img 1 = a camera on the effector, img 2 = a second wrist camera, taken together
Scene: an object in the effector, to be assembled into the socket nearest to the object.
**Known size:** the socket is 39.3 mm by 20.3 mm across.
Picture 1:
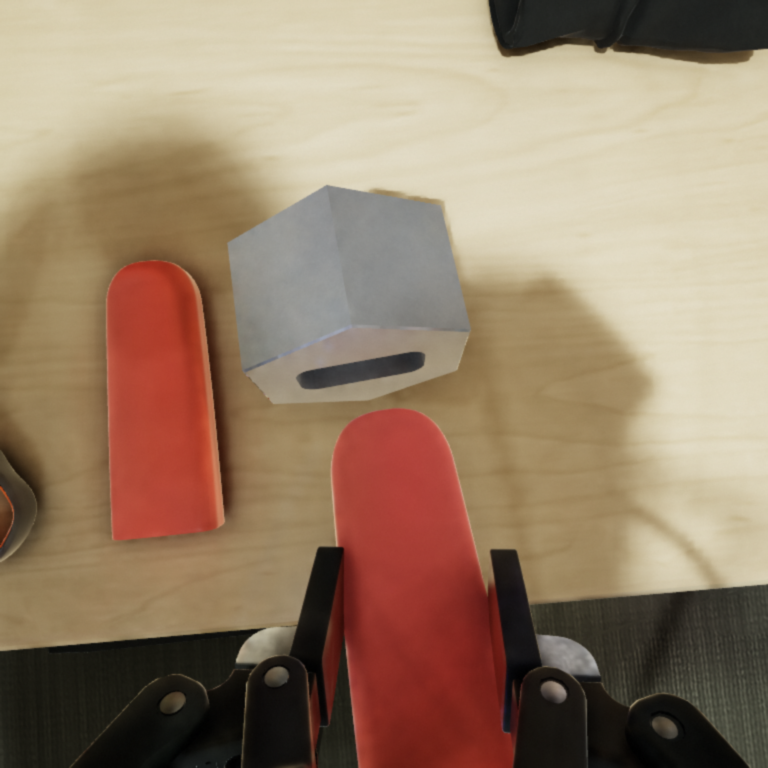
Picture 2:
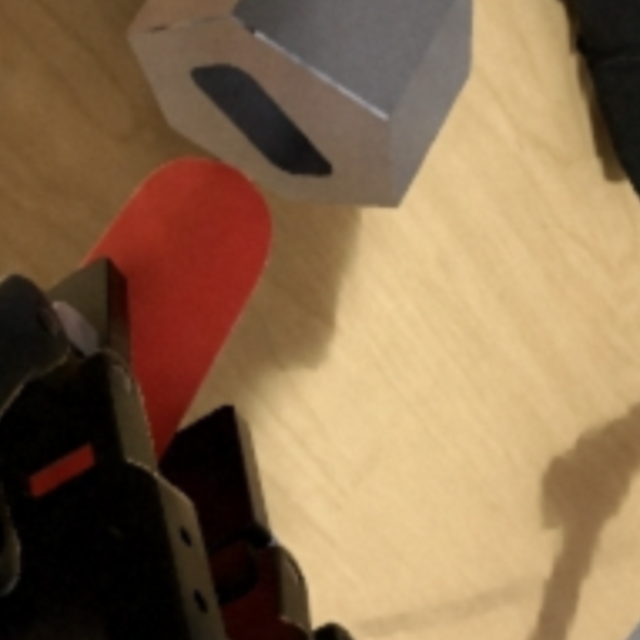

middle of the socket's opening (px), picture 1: (361, 371)
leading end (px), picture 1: (382, 413)
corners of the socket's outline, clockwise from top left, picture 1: (292, 373), (426, 349), (423, 369), (304, 391)
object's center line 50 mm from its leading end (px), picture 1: (410, 584)
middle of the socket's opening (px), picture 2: (262, 123)
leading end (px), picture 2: (235, 180)
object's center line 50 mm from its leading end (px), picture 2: (117, 366)
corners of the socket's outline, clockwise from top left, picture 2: (180, 68), (239, 62), (342, 177), (282, 174)
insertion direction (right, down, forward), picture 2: [0.49, -0.83, 0.25]
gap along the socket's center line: 0.0133 m
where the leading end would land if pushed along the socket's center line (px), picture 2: (263, 134)
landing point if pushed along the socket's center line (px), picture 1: (374, 372)
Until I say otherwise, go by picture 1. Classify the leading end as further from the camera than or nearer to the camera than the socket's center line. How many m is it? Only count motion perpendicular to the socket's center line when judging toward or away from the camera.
further, 0.0033 m
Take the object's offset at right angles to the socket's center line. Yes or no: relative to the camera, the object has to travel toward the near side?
Yes
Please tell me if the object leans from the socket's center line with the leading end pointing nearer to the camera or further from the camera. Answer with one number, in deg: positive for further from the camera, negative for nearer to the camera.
-1
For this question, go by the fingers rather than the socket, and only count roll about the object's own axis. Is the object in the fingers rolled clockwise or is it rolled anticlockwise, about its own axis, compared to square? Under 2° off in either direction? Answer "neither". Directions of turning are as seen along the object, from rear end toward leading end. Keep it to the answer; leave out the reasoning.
clockwise
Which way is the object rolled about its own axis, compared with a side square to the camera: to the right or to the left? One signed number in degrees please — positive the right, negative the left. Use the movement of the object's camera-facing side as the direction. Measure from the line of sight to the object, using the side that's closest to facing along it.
9
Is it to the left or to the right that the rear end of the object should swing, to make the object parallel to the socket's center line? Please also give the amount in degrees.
right, 1°
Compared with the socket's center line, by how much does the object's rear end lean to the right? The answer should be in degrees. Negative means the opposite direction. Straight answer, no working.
-1
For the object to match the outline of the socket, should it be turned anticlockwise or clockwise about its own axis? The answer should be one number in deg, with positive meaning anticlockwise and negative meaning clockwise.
8
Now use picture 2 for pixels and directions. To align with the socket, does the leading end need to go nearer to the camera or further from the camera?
nearer
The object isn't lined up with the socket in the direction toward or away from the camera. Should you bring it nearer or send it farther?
Nearer
